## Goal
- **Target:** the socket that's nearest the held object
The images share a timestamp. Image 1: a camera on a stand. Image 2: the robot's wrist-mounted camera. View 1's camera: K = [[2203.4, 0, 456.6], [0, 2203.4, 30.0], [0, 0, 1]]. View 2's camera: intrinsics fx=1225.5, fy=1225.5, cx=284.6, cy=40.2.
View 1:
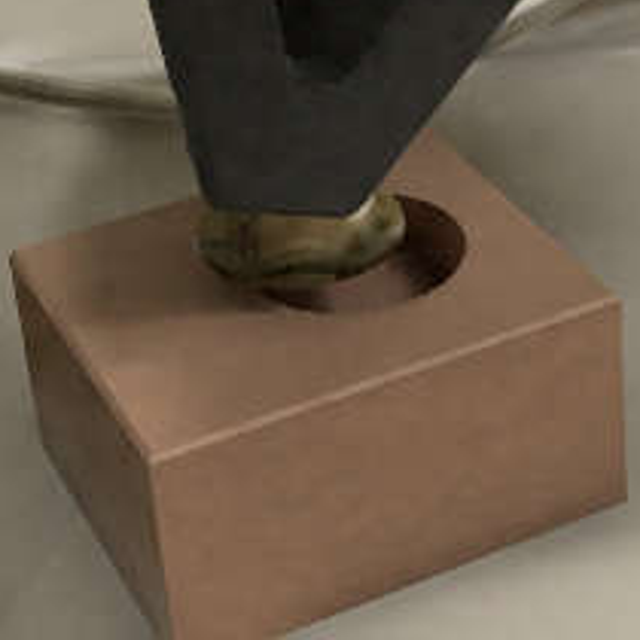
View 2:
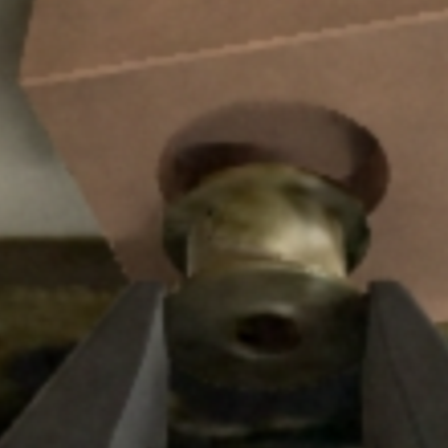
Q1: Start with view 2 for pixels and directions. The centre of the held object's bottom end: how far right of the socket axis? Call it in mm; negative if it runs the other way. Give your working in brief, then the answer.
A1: Leading end at (266, 231), socket at (273, 178)
Gap along the axis ≈ 2.7 mm
Pushed straight in, it lands at (266, 209)
Its miss has a component of 6.5 px left
Scale that way ≈ 10.18 px/mm
Offset = 6.5 / 10.18 = 0.6 mm
Final answer: -0.6
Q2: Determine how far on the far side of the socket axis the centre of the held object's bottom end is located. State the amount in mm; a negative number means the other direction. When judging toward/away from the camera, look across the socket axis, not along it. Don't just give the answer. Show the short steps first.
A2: View 2: leading end at (266, 231), socket at (273, 178)
View 1: leading end at (300, 232), socket at (353, 250)
Let g be the gap along the axis, d the offset away from view 2's camera, and s the offset to the right in view 2
s ≈ -0.6 mm
In view 2 it looks 5.2 mm out along the axis: 0.78 g + 0.63 d = 5.2
In view 1 it looks -5.0 mm across the axis (right is positive): -0.99 d + 0.15 s = -5.0
Solving: g = 2.7 mm, d = 5.0 mm
Final answer: 5.0
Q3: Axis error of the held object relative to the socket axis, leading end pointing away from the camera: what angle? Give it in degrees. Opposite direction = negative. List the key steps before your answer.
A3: If it were straight, the held object would be seen about 54° from end-on
It's seen about 53° from end-on
Its tail end leans 54 - 53 = 1° closer to the camera, so its leading end points farther from the camera
Final answer: 1
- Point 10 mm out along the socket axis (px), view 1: (344, 162)
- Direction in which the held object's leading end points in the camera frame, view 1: [0.04, 0.90, 0.44]
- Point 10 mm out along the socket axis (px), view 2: (272, 264)
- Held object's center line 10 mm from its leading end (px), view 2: (265, 319)
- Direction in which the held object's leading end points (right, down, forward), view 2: [-0.01, -0.69, 0.72]
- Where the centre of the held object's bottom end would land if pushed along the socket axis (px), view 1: (302, 255)
